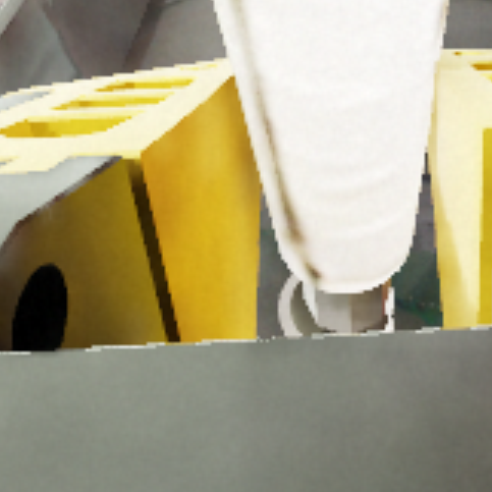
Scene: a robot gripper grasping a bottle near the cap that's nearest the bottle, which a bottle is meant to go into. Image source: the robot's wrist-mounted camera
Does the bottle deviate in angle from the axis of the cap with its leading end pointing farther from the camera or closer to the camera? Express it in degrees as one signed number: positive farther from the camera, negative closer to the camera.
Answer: 5.9
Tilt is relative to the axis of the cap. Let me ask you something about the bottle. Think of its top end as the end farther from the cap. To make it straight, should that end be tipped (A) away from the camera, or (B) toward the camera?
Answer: A
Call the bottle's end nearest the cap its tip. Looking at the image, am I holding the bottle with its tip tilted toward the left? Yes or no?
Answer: Yes
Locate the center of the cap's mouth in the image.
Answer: (335, 302)
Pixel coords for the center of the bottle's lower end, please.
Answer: (347, 294)
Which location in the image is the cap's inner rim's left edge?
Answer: (289, 310)
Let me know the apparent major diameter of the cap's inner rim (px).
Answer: 93
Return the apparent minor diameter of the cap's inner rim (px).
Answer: 82
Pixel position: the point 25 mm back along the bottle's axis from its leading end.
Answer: (344, 224)
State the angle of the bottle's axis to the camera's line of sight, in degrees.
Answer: 27.5
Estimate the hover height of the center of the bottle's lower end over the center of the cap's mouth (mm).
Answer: 2
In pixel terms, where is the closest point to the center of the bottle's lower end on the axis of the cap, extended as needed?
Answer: (334, 296)
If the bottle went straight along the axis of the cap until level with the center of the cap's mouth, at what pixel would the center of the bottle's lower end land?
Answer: (348, 299)
